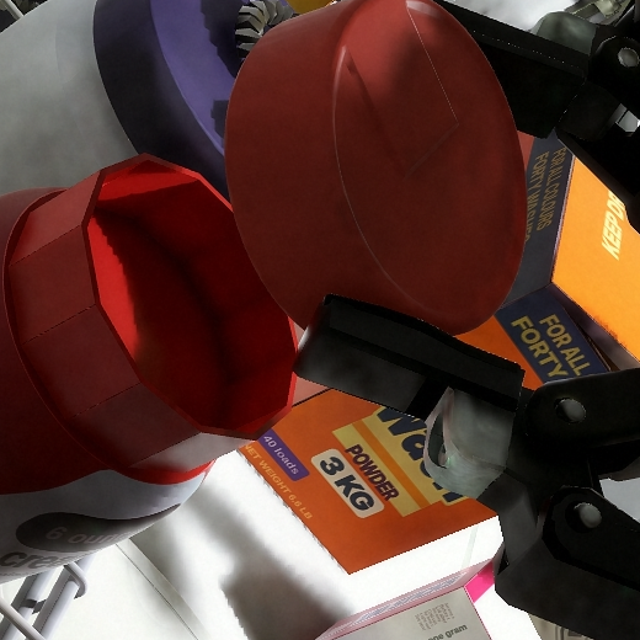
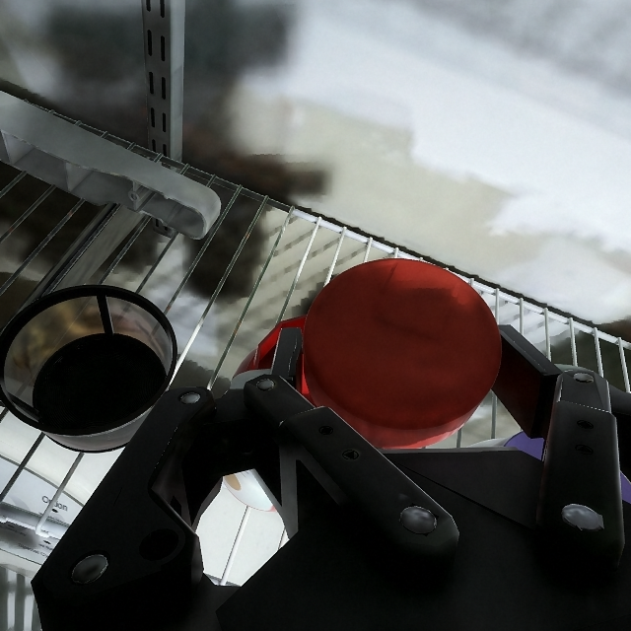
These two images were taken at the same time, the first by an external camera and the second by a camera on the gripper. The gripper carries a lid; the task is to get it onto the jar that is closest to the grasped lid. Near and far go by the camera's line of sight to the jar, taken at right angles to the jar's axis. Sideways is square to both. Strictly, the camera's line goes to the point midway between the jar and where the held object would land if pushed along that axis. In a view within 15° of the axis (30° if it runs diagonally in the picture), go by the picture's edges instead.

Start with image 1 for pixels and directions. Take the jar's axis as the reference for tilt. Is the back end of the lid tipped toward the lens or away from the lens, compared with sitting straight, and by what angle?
Toward the lens, 12°
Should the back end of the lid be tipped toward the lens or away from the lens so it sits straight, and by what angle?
Away from the lens, 12°
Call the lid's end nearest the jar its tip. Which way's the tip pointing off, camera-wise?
Away from the camera.
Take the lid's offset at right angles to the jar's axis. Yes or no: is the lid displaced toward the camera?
No
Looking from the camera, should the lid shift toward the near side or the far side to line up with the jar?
Near side
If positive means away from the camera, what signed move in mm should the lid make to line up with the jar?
-18.5 mm
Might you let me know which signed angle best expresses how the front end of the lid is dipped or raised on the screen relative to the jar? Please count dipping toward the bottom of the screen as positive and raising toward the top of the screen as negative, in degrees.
-11°
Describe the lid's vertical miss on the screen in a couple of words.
Too far up
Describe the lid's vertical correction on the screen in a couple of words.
Move it down
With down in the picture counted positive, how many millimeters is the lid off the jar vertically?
-5.2 mm
